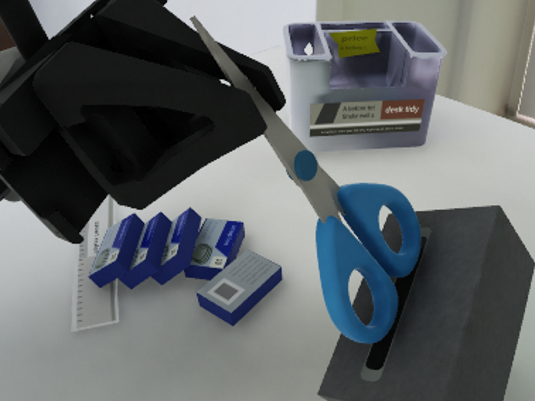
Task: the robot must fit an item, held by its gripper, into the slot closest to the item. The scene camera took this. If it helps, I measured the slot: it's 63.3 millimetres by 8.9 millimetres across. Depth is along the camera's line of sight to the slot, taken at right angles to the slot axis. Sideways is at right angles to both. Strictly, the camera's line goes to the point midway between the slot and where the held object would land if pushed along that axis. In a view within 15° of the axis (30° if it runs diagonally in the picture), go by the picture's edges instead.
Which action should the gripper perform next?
Tilt the item's rear end 4° toward the bottom of the picture, pivoting on its leading end. Move the item 3 mm toward the bottom of the picture and 1 mm to the far side. Then slide it straight in.
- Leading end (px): (400, 290)
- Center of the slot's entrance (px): (397, 299)
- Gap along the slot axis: 4 mm
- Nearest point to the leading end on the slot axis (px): (392, 295)
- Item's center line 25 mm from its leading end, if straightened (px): (366, 257)
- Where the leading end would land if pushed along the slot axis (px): (404, 295)
